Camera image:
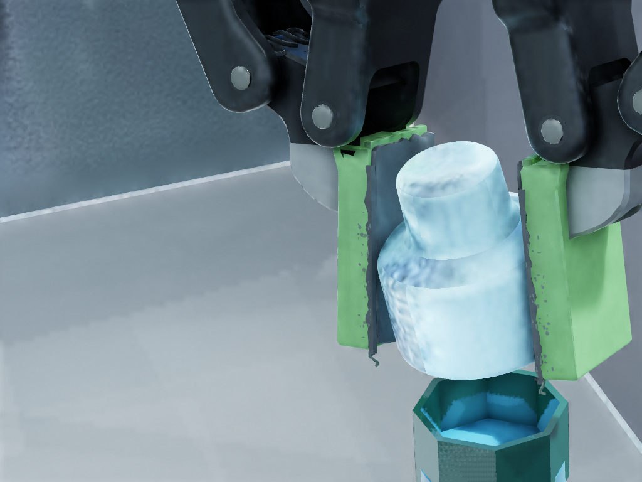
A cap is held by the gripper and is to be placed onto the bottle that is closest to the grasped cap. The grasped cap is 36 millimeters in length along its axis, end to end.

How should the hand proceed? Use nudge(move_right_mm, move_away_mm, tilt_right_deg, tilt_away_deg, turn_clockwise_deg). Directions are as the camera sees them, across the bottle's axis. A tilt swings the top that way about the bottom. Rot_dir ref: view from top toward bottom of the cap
nudge(-0.4, -1.6, 11, 1, 0)

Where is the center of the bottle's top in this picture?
(490, 406)

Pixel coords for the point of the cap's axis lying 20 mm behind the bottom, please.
(465, 239)

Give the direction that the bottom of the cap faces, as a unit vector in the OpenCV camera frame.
[0.25, 0.83, 0.49]

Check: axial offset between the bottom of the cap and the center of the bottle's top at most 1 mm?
No

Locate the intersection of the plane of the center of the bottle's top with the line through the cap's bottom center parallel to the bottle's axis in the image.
(491, 401)

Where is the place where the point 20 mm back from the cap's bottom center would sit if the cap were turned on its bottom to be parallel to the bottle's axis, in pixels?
(486, 235)
